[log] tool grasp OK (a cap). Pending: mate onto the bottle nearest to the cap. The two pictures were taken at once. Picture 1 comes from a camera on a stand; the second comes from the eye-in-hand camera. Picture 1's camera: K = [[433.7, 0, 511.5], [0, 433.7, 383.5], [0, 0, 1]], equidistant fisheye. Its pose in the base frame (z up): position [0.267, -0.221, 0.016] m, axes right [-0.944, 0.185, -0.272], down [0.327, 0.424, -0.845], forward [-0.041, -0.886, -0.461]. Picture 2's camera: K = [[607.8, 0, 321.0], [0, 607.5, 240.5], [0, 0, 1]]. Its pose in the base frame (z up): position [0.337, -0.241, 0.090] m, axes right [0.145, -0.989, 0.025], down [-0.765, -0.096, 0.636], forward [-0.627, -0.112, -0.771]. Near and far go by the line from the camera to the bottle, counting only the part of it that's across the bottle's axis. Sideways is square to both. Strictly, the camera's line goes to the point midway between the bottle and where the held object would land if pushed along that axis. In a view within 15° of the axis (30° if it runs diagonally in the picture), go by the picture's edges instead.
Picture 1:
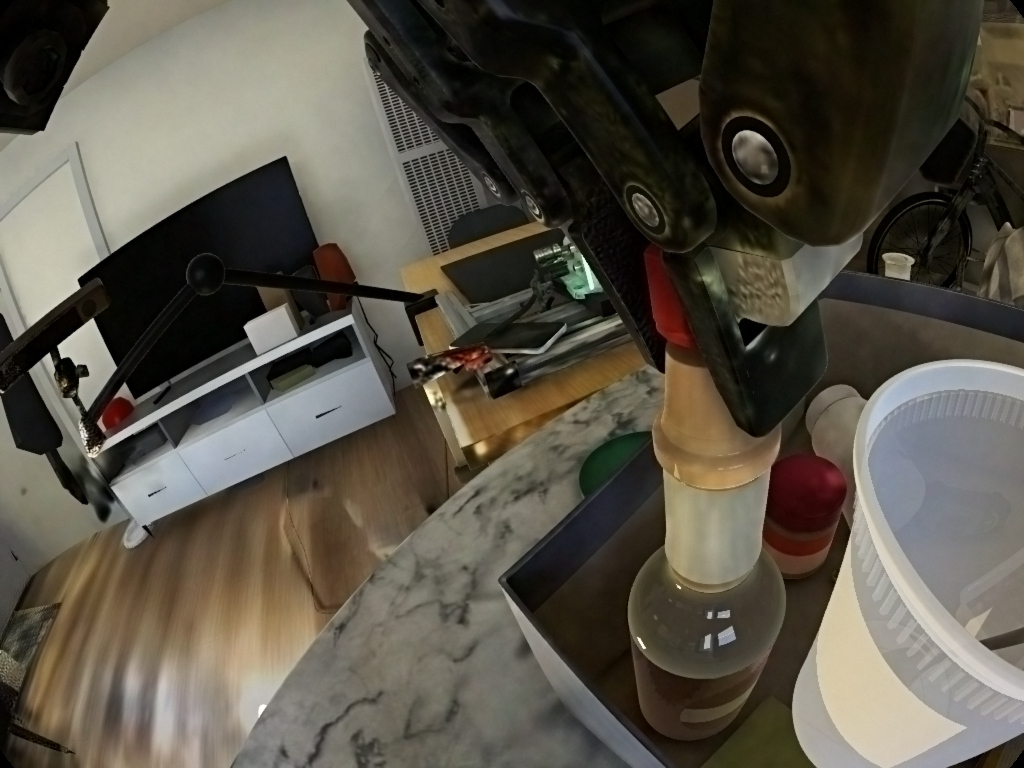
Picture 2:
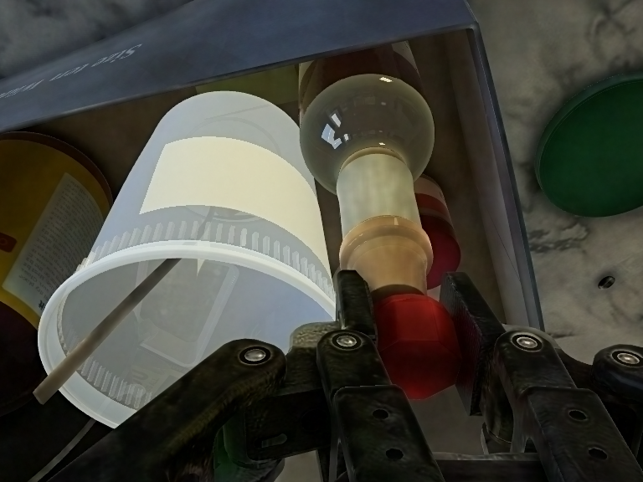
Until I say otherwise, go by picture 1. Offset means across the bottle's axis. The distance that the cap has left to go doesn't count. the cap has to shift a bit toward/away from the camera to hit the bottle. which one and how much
toward, 5.1 mm
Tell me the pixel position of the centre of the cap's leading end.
(718, 320)
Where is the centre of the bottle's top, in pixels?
(713, 342)
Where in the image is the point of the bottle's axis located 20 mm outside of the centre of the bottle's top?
(701, 229)
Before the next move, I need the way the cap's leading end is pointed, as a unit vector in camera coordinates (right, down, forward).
[0.25, 0.85, 0.46]
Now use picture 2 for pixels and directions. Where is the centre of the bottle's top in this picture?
(394, 308)
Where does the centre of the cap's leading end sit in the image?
(404, 325)
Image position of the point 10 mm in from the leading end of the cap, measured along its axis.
(409, 355)
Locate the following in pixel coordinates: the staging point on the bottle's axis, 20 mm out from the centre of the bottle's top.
(404, 370)
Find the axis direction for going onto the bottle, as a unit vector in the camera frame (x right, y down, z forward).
[-0.03, -0.64, 0.77]
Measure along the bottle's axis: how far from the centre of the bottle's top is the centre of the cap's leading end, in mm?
1.9 mm
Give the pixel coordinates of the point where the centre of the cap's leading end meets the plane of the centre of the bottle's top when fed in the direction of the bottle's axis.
(403, 320)
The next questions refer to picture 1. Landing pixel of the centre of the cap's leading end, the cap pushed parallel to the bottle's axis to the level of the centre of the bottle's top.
(719, 329)
